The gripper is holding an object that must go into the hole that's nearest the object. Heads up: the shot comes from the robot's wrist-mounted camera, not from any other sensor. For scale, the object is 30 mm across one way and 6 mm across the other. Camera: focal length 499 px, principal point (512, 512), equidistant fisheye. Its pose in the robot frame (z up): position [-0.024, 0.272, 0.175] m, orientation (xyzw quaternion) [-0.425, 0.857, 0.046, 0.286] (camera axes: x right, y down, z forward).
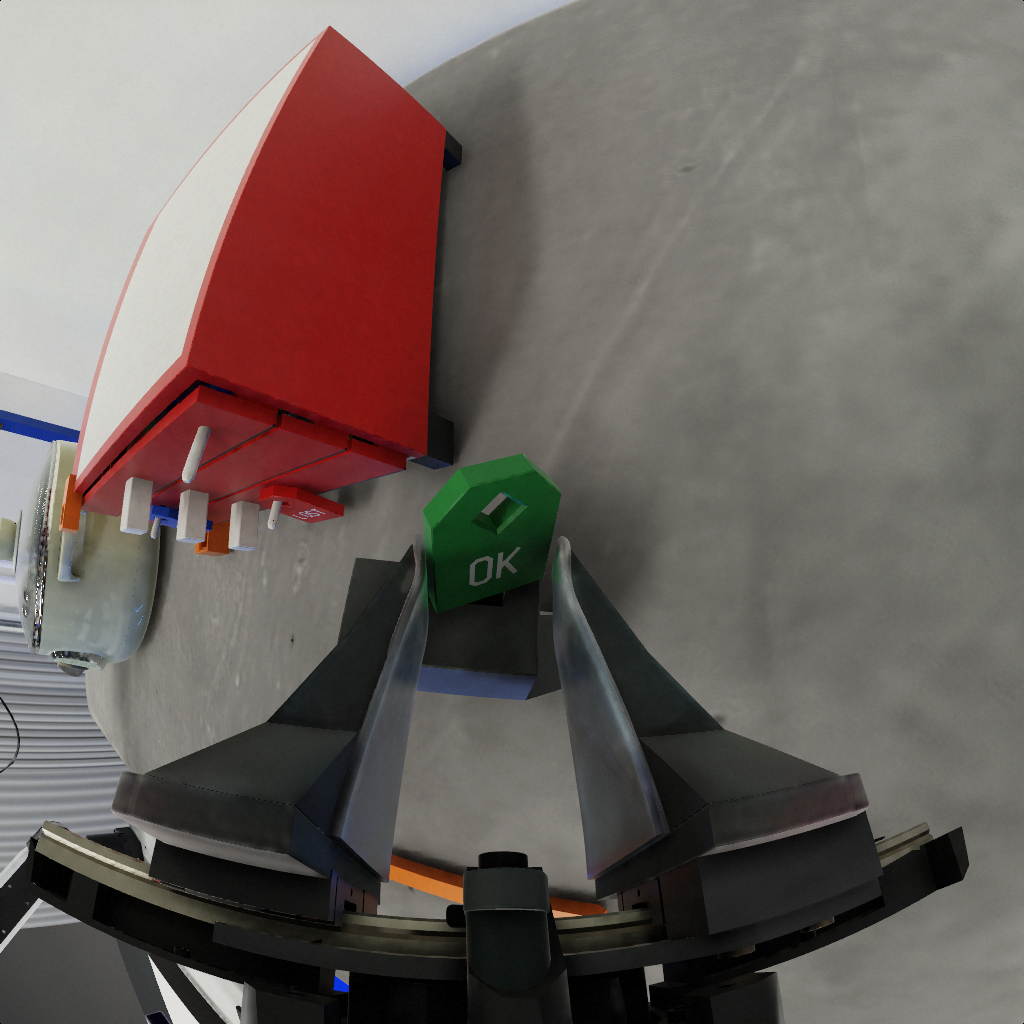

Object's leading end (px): (487, 587)
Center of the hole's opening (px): (446, 589)
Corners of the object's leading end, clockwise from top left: (428, 595), (533, 562), (544, 578), (436, 614)
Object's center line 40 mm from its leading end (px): (496, 468)
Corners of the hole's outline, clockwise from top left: (392, 572), (505, 582), (503, 606), (387, 595)
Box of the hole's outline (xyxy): [387, 572, 505, 606]
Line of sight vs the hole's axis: 24°
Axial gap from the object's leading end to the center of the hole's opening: 5.3 mm
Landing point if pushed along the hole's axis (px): (486, 595)
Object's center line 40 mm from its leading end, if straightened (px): (495, 498)
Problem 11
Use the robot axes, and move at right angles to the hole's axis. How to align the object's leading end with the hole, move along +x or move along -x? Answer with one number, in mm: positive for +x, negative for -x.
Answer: 6.3
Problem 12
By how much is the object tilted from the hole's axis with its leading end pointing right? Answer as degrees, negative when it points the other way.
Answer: -1
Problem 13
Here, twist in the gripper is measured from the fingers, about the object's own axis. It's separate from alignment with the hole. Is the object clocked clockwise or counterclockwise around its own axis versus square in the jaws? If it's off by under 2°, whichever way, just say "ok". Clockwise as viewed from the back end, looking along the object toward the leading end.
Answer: Counterclockwise
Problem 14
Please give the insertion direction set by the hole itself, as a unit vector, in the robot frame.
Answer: [0.00, 0.67, -0.74]
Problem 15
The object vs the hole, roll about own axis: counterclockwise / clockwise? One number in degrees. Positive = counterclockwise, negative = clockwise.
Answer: 28
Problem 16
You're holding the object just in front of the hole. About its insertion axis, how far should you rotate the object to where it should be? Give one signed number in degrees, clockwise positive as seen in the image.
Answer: +28°
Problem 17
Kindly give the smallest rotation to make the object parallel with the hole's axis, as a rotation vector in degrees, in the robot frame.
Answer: [-6, -7, -6]
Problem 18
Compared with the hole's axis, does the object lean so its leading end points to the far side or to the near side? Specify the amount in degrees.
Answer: Near side, 11°
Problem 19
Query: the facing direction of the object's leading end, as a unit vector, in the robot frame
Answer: [-0.17, 0.73, -0.66]
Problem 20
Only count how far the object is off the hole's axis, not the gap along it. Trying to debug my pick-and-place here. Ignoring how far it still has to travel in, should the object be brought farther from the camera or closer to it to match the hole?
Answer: Farther
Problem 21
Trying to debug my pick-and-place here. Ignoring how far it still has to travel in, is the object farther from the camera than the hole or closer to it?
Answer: Closer
